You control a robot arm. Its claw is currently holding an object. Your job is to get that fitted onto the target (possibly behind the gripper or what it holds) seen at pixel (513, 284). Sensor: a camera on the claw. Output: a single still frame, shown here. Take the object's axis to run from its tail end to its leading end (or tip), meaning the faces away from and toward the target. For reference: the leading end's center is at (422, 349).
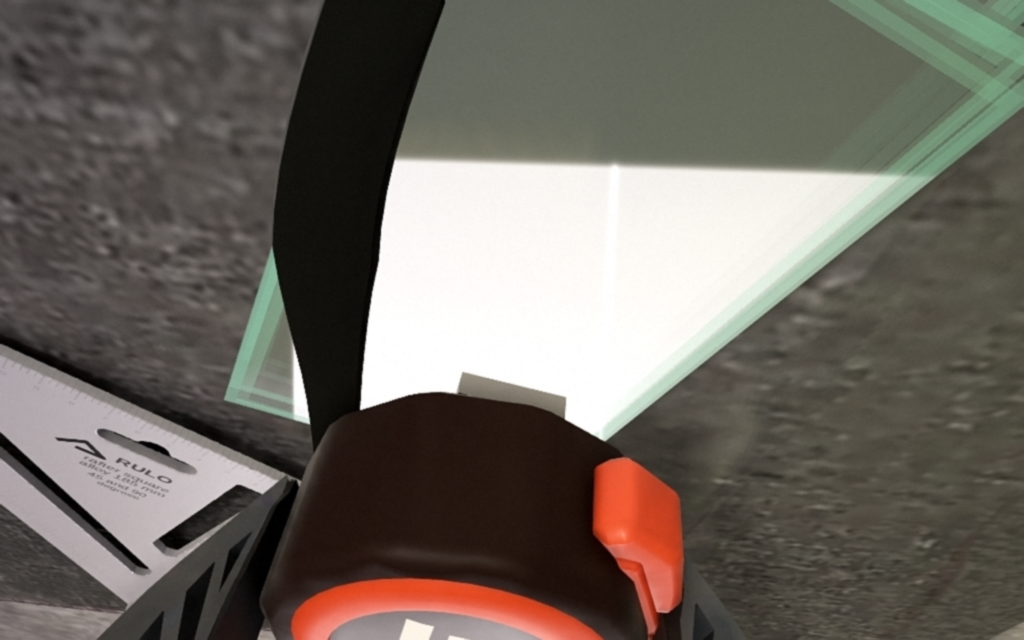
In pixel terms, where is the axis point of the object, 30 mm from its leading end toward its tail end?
(380, 511)

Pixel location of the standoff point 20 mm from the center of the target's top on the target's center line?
(502, 371)

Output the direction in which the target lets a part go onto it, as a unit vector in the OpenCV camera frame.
[0.09, -0.78, 0.62]

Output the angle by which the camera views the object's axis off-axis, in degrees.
48 degrees

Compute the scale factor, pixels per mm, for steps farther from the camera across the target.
3.5

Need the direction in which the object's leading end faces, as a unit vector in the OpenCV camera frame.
[0.10, -0.70, 0.71]

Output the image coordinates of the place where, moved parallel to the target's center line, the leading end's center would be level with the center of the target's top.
(443, 248)

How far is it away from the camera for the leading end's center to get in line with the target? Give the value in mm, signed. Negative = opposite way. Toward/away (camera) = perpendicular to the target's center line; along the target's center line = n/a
+7

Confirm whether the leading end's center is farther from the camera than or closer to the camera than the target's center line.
closer

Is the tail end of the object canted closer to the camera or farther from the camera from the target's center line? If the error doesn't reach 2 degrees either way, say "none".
closer

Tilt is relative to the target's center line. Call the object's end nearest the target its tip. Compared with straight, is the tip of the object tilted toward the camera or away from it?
The tip is tilted 7° away from the camera.

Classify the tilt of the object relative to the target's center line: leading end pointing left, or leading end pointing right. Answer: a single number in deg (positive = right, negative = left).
+2

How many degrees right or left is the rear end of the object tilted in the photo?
2° left.
